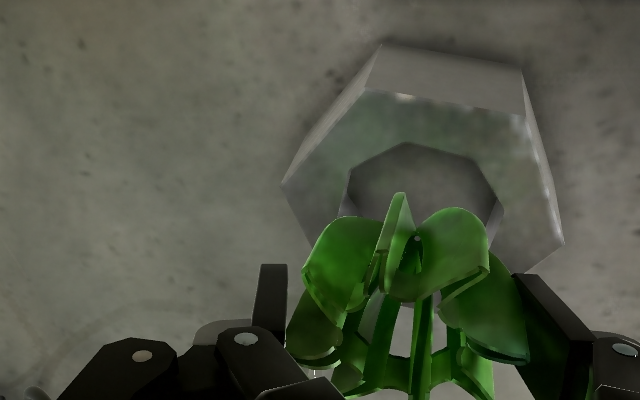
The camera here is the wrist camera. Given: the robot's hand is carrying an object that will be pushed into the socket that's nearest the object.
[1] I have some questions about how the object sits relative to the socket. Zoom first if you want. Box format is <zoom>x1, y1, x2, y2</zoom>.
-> <zoom>290, 50, 640, 400</zoom>
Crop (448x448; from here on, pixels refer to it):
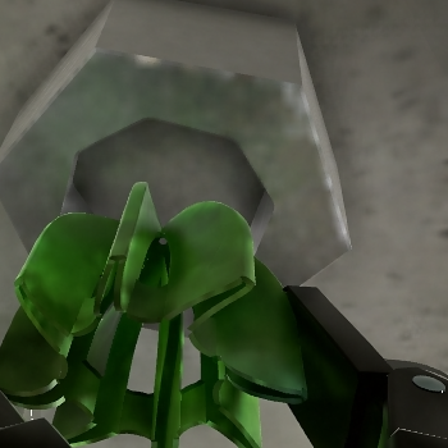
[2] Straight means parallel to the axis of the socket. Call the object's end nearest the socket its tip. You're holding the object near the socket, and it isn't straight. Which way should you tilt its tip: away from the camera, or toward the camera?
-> toward
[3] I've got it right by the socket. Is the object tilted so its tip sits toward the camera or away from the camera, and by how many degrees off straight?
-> Tip away from the camera, 2°
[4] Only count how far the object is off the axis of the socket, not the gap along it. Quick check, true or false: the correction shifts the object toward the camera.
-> True
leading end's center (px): [162, 241]
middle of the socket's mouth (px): [163, 212]
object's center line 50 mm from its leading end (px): [137, 389]
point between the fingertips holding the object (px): [132, 314]
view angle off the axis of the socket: 34 degrees
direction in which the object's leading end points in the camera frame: [0.23, -0.50, 0.84]
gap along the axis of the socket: 9 mm
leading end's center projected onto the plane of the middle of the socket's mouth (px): [166, 221]
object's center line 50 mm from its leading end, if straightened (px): [138, 397]
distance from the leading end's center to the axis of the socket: 3 mm
